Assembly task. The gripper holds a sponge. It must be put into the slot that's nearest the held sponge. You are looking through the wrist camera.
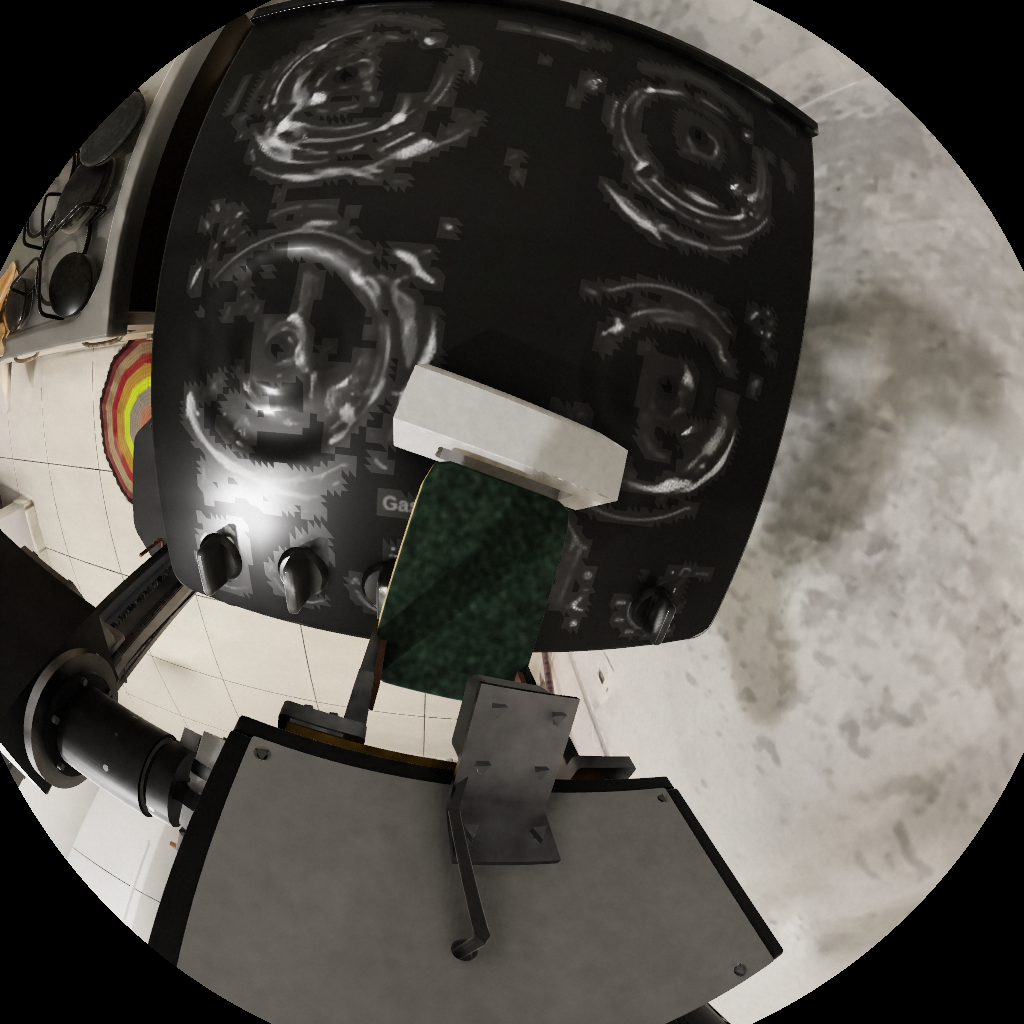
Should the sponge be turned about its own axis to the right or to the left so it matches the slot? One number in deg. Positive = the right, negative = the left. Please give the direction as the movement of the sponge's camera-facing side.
-1

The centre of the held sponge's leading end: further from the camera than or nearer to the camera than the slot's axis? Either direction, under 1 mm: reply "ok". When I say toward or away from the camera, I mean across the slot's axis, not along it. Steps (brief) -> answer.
Leading end at [502, 483], slot at [503, 475]
Gap along the axis ≈ 7.8 mm
Pushed straight in, it lands at [506, 468]
Its miss has a component of 7.2 px nearer to the camera
Scale that way ≈ 0.51 px/mm
Offset = 7.2 / 0.51 = 14.1 mm
Answer: Nearer
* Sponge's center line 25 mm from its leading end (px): [487, 530]
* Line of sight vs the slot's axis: 75°
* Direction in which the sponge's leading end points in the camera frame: [0.28, -0.94, 0.17]
